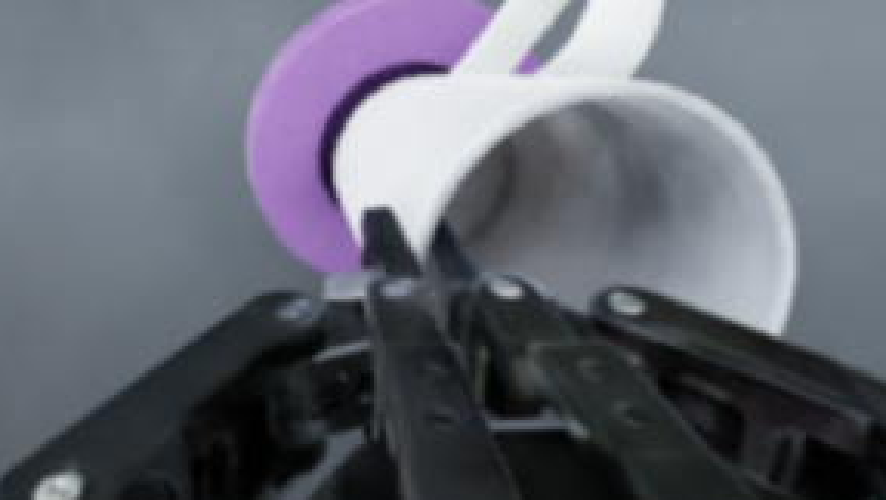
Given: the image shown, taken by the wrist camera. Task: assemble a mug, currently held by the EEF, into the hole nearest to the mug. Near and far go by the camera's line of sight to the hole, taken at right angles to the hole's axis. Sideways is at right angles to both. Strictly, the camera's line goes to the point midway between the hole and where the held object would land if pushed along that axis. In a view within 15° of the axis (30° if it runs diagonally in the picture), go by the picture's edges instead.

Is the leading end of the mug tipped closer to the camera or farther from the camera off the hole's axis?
farther
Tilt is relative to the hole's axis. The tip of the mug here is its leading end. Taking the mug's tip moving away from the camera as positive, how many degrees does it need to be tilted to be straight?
-13.6°
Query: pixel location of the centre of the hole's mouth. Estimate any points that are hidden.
[406, 148]
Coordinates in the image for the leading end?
[423, 166]
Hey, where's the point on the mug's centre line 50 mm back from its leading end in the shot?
[471, 197]
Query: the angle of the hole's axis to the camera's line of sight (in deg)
31.5°
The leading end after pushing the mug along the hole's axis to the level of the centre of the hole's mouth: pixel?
[411, 153]
